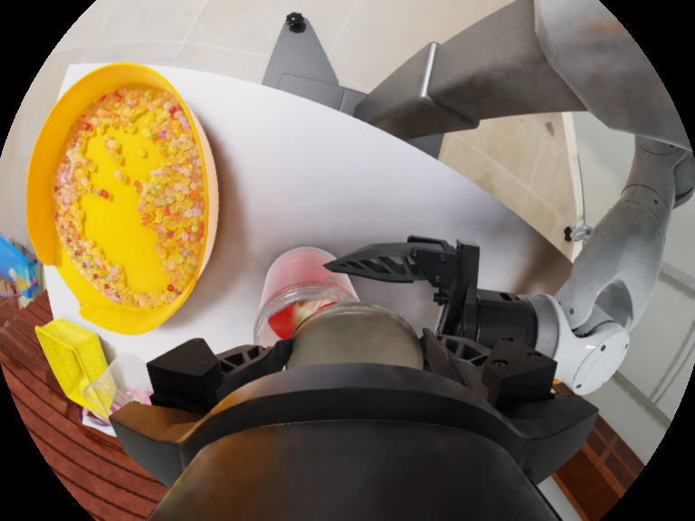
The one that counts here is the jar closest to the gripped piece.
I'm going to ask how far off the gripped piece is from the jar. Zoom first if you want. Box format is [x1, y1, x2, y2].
[250, 200, 520, 470]
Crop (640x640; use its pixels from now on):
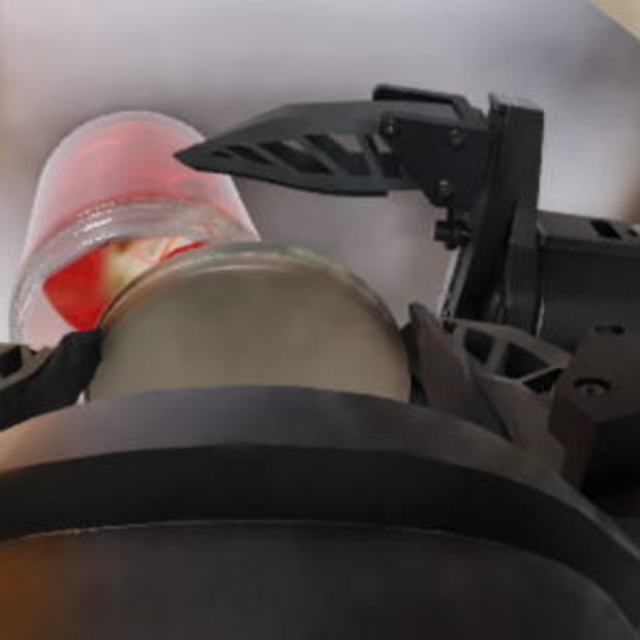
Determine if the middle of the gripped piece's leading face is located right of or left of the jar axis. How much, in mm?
Right, 22.7 mm
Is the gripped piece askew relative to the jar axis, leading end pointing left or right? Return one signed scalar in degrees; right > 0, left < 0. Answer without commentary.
11
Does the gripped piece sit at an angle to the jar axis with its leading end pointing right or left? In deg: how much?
Right, 11°
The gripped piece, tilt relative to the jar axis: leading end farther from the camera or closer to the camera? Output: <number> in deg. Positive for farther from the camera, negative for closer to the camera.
11
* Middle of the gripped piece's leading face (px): (246, 388)
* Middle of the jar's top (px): (153, 351)
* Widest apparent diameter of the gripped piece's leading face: 320 px
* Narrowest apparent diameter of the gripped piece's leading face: 256 px
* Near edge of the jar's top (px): (120, 229)
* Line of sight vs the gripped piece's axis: 36°
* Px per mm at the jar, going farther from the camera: 2.6
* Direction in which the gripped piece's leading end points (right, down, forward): [0.02, -0.21, 0.98]
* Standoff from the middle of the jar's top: 19.3 mm
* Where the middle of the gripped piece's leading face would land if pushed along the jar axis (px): (232, 342)
